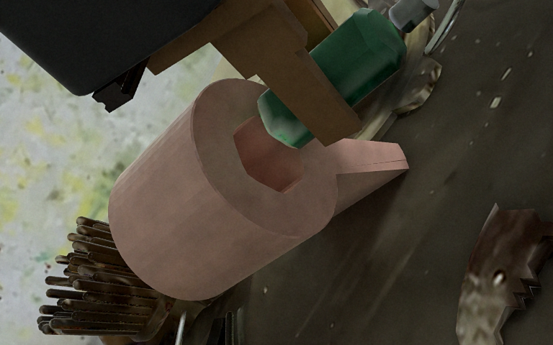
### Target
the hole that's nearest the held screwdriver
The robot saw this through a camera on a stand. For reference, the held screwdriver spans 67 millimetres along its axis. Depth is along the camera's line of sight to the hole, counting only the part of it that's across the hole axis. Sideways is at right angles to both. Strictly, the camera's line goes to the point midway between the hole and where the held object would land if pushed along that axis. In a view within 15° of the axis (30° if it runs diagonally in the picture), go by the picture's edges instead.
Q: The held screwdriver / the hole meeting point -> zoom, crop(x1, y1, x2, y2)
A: crop(130, 0, 460, 330)
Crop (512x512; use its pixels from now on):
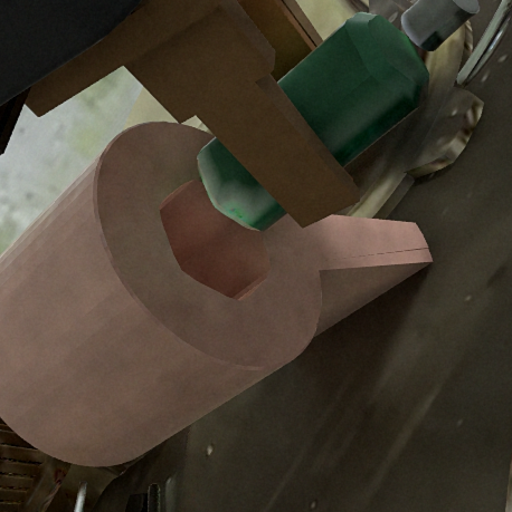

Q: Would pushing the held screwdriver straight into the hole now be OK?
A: Not yet. Swing the held screwdriver's rear end 5° toward the viewer, pivoting on its leading end. Move the held screwdriver 6 mm toward the bottom of the picture and 6 mm toward the viewer. Then push it straight in.
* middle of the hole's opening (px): (216, 238)
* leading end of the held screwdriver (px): (231, 192)
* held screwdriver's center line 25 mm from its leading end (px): (309, 125)
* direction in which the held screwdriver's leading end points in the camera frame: [-0.64, 0.51, 0.57]
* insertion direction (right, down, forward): [-0.61, 0.47, 0.64]
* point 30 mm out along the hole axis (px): (306, 166)
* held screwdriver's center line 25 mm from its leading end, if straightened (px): (305, 129)
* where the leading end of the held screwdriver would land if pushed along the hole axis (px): (213, 207)
